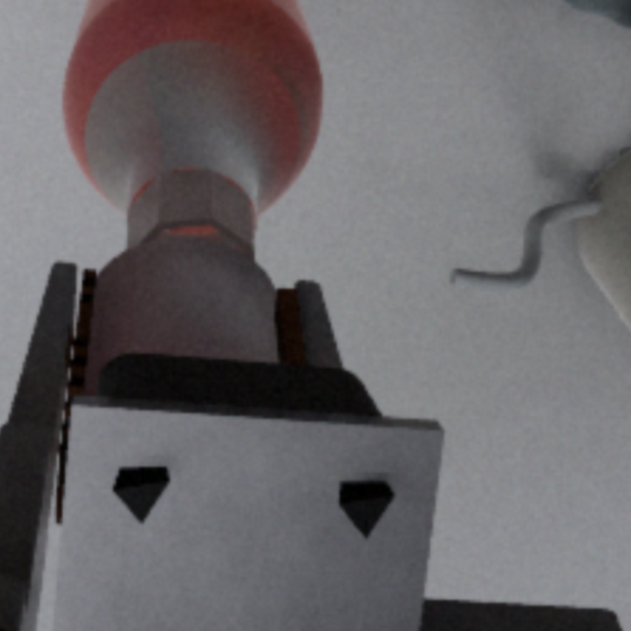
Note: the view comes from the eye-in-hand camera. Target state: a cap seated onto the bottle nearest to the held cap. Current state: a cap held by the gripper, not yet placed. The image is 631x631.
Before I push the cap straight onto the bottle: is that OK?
No. Swing the cap's rear end 8° towards the camera, pivoting on its leading end. Move the cap 1.6 mm right and 2.8 mm away from the camera. Then slide it straight on.
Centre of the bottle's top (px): (191, 275)
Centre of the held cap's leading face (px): (182, 312)
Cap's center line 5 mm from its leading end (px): (182, 334)
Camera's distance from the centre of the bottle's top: 18.7 cm
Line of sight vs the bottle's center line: 33°
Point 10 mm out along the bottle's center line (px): (192, 308)
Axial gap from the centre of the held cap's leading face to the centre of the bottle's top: 15.3 mm
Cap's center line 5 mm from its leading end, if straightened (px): (182, 331)
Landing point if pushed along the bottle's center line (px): (182, 261)
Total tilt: 8°
